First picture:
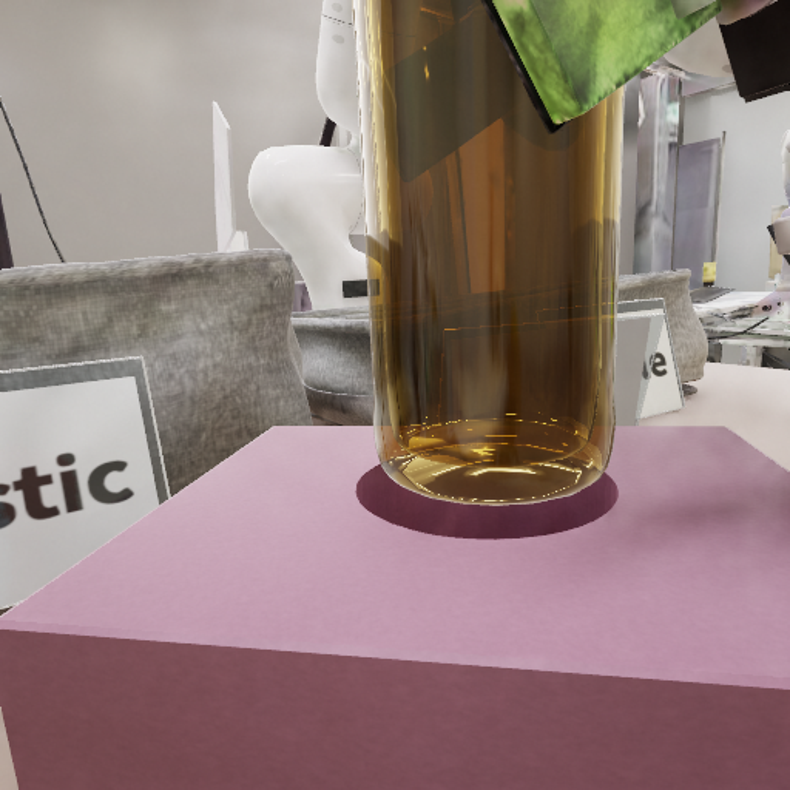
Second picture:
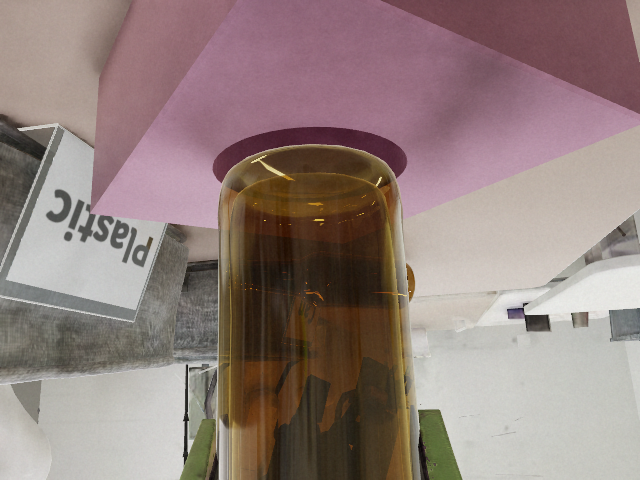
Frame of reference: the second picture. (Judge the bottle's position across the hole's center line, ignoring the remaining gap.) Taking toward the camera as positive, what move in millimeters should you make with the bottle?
-2.5 mm
